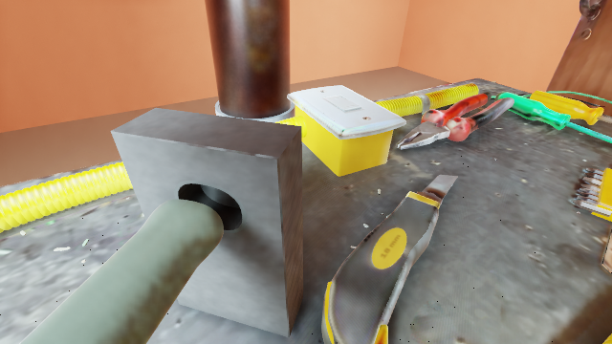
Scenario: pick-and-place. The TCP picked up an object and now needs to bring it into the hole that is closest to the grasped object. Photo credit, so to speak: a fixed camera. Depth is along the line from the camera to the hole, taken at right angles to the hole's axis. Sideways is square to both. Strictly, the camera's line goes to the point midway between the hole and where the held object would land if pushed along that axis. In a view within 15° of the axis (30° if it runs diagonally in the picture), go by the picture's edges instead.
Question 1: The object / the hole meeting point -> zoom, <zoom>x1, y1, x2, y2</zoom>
<zoom>60, 120, 270, 330</zoom>
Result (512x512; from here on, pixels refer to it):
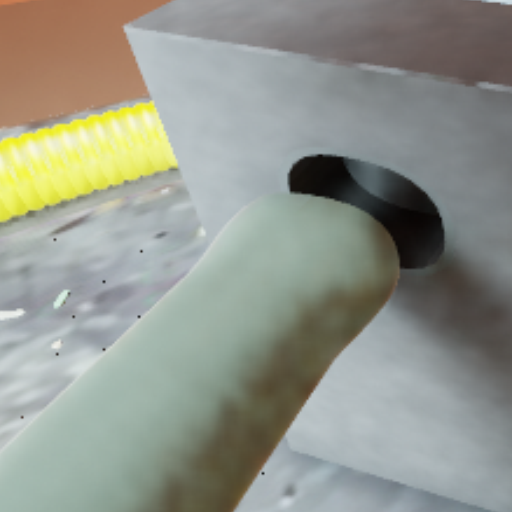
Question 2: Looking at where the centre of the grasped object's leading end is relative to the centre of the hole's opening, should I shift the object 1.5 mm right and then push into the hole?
Not yet. Swing the object's rear end 6.9° to the far side, pivoting on its leading end. Then make that move, and guide it straight in.
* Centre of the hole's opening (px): (365, 213)
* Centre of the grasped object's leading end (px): (328, 242)
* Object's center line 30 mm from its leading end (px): (198, 393)
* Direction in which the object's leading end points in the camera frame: [0.20, -0.47, 0.86]
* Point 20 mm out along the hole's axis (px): (290, 300)
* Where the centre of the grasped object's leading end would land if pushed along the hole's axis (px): (359, 206)
